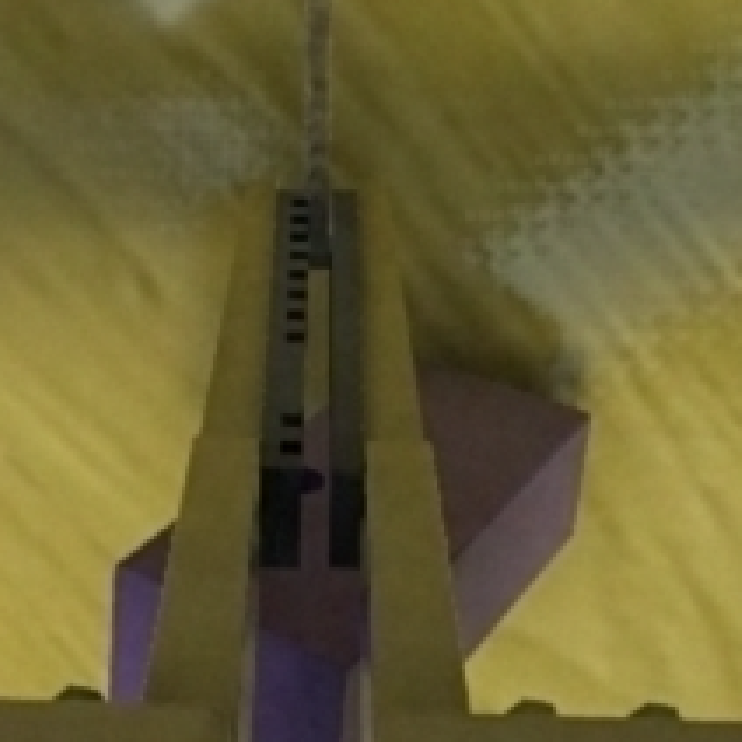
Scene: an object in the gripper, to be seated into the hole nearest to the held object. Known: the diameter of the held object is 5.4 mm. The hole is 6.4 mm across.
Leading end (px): [315, 263]
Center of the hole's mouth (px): [300, 479]
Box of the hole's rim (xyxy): [275, 465, 326, 493]
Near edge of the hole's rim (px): [299, 493]
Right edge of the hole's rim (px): [326, 481]
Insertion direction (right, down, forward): [-0.07, 0.94, 0.33]
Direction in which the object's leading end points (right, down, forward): [0.01, 0.90, 0.43]
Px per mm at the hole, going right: 8.0
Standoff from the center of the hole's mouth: 28.0 mm
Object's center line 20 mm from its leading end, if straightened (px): [329, 107]
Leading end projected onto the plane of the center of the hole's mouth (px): [299, 464]
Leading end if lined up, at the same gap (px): [317, 275]

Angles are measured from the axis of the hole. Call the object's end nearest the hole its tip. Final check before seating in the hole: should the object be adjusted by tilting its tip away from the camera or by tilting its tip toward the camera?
It should be adjusted by tilting its tip 6.5° toward the camera.

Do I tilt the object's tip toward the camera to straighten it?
Yes.

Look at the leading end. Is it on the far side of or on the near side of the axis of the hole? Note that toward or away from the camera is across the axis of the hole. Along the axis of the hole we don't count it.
Far side

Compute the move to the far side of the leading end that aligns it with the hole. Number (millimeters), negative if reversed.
-3.5

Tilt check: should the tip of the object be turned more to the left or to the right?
left
